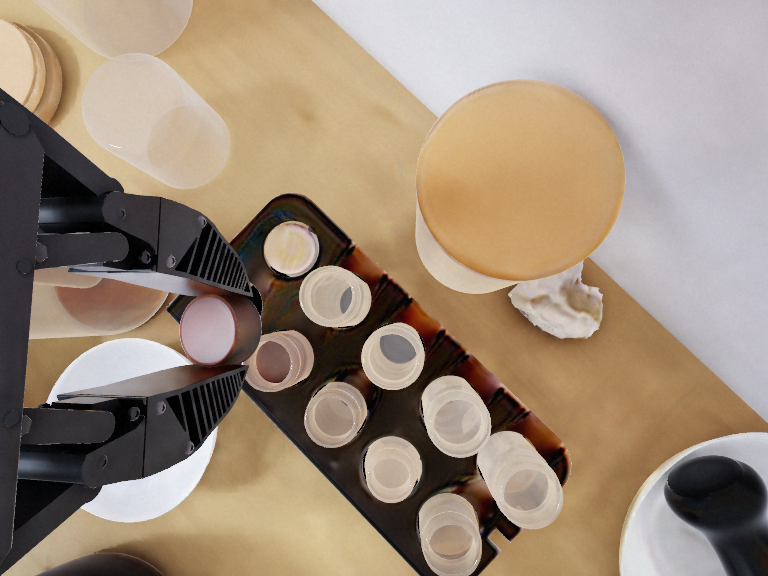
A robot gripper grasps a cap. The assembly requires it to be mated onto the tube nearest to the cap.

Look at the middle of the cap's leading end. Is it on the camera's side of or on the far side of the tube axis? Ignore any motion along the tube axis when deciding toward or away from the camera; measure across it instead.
Far side
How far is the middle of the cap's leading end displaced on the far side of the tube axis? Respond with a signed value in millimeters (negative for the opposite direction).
+7.8
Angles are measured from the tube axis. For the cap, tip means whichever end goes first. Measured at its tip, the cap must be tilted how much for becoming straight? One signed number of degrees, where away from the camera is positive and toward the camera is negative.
+15.2°
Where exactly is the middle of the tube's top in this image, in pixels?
(267, 363)
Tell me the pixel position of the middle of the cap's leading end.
(232, 329)
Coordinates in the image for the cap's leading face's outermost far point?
(203, 335)
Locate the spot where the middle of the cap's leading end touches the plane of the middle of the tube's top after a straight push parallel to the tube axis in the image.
(245, 328)
